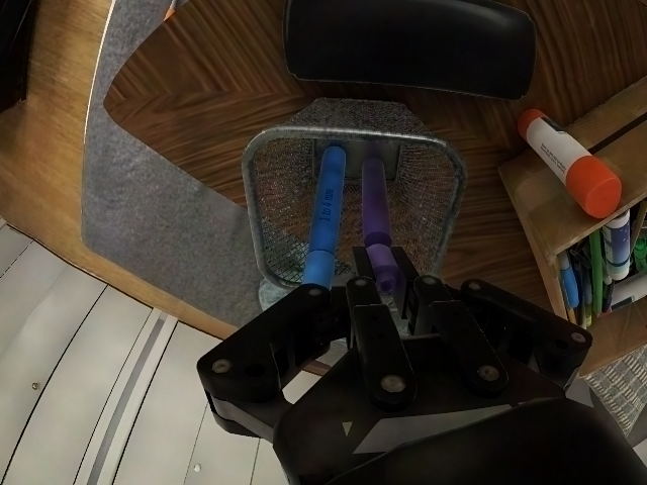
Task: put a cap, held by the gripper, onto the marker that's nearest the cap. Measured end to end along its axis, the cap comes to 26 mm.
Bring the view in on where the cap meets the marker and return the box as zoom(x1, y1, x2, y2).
zoom(320, 200, 450, 330)
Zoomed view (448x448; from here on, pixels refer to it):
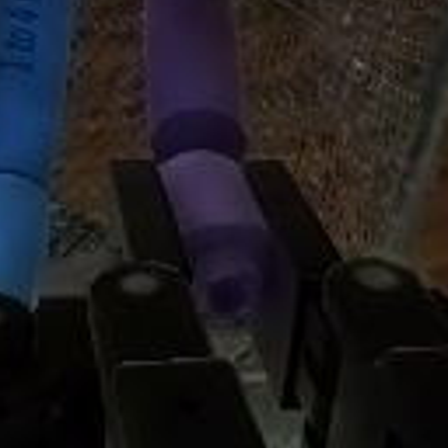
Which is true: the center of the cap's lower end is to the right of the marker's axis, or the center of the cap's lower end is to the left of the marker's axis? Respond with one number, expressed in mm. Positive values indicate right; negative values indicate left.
0
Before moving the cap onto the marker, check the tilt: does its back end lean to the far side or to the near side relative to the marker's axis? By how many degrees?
Near side, 10 degrees
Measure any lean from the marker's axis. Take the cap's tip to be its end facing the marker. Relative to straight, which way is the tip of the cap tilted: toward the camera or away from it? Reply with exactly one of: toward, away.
away
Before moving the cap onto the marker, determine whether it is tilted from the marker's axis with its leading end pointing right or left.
Left
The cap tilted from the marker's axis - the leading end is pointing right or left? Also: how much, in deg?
Left, 9 degrees
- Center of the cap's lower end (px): (196,192)
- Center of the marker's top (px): (198,145)
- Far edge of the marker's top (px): (199,181)
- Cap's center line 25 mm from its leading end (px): (226,291)
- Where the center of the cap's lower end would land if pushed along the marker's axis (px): (195,143)
